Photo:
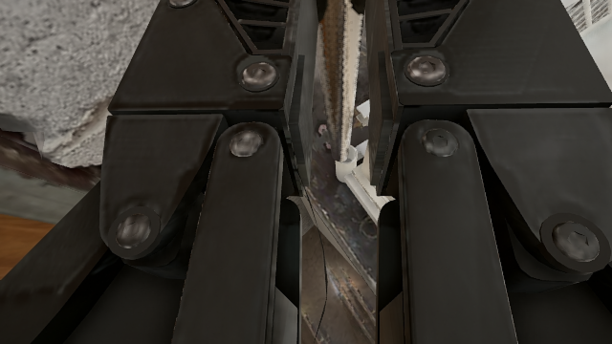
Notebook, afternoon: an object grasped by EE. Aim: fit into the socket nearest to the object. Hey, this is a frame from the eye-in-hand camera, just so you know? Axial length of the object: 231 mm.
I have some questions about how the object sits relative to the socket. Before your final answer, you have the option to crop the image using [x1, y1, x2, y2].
[290, 80, 390, 180]
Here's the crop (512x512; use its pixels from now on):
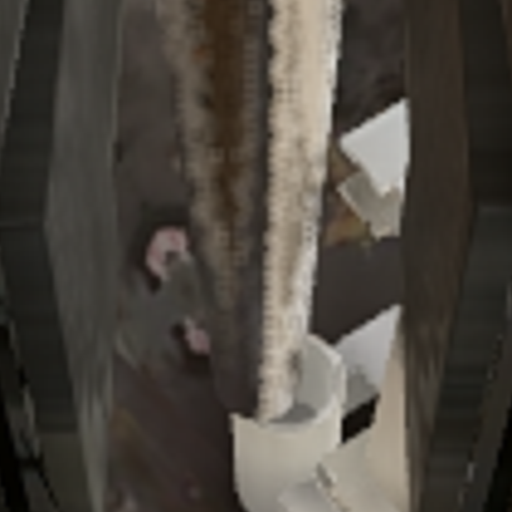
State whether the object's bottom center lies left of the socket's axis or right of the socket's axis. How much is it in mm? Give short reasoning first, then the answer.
Bottom at (257,377), socket at (287,381)
Gap along the axis ≈ 1.9 mm
Pushed straight in, it lands at (257,381)
Its miss has a component of 29.7 px left
Scale that way ≈ 5.65 px/mm
Offset = 29.7 / 5.65 = 5.3 mm
=> left, 5.3 mm
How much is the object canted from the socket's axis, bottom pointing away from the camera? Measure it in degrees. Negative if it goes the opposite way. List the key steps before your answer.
Bottom at (257,377)
50 mm back along its center line: (256,305)
If it were straight, that would be at (254,241)
The difference has a component of 61.2 px towards the camera
At about 6.15 px/mm, that's 61.2 / 6.15 = 10.0 mm
Its upper end leans asin(10.0 / 50) = 12° that way, so its bottom points away from the camera
=> +12
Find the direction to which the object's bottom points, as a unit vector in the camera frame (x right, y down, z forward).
[0.11, 0.15, 0.98]
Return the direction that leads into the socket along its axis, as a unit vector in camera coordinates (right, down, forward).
[0.11, 0.34, 0.93]
